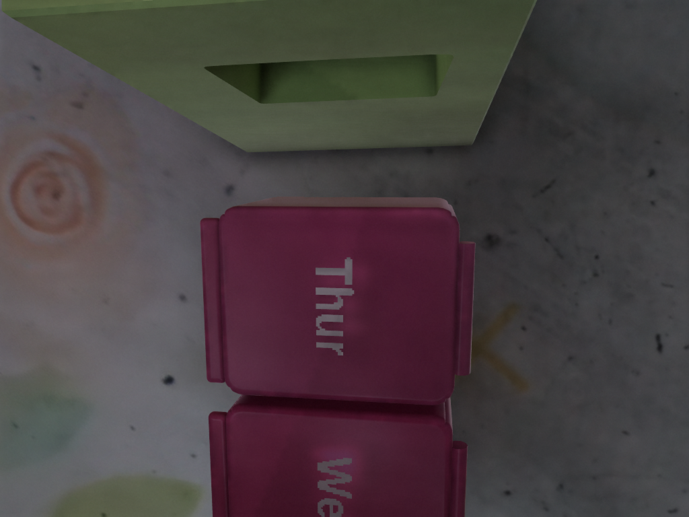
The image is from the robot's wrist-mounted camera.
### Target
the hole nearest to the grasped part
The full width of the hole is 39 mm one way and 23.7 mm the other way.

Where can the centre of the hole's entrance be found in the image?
[336, 82]

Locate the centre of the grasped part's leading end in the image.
[346, 201]

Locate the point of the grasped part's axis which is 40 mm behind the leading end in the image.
[347, 446]

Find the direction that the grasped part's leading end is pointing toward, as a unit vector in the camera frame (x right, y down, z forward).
[0.00, -0.99, -0.16]

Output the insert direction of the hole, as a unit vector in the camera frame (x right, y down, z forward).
[-0.01, -1.00, -0.01]

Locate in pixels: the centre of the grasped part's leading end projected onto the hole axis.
[337, 207]

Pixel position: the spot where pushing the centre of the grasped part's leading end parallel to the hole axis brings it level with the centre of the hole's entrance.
[345, 59]

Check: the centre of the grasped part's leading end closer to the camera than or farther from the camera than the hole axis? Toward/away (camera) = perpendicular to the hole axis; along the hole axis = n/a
closer

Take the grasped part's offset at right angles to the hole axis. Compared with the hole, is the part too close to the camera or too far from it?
Too close

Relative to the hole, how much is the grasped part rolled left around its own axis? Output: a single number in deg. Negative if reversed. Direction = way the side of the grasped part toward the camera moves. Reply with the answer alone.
1

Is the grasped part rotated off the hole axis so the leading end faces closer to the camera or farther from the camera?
closer

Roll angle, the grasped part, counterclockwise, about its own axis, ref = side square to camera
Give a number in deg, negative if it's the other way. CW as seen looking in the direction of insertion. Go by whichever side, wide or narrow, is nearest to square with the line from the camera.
8
